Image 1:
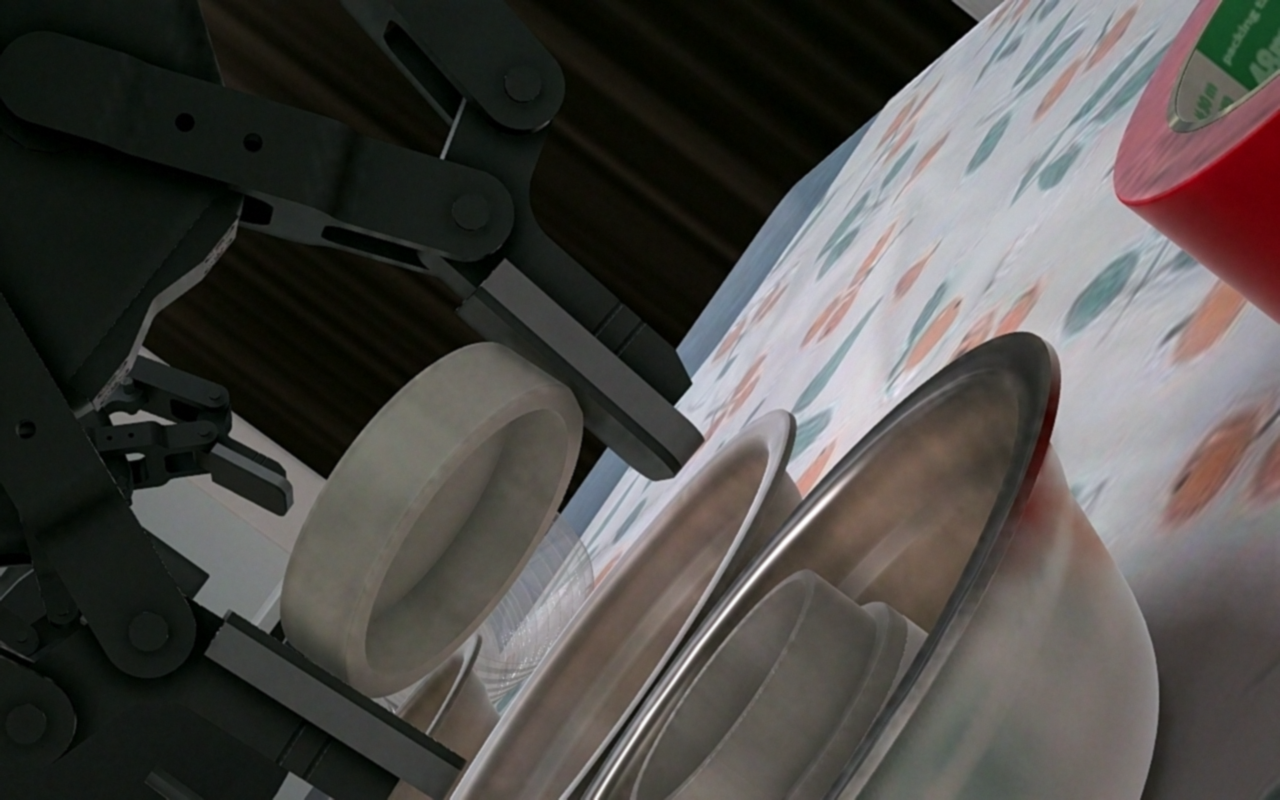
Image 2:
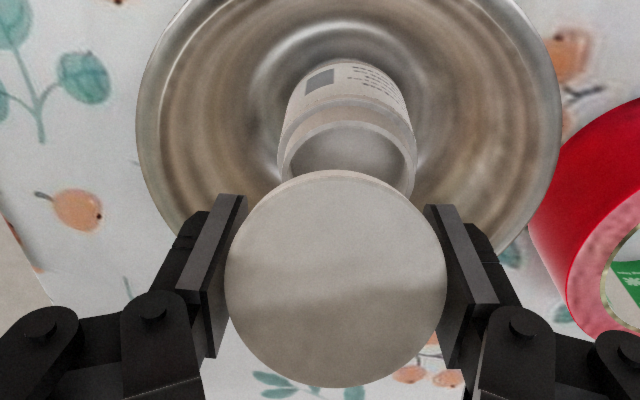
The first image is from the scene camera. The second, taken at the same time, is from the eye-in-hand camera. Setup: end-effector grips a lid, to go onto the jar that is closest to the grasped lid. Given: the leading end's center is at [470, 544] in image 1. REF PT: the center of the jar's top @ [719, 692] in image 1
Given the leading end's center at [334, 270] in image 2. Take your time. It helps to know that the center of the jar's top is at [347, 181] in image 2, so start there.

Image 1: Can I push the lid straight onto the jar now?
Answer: Not yet. Tilt the lid's back end 24 deg toward the camera, pivoting on its leading end. Shift the lid 4 mm up in the image and 1 mm away from the camera. Then guide it straight on.
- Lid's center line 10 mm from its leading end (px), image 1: [414, 505]
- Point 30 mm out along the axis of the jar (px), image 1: [547, 566]
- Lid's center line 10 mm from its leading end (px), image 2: [335, 284]
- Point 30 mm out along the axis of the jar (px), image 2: [349, 241]
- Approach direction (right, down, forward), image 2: [0.03, -0.57, 0.82]
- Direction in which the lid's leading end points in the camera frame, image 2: [0.00, -0.18, 0.98]
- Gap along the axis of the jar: 41 mm
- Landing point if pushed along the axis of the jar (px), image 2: [335, 183]
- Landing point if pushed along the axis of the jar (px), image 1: [705, 716]
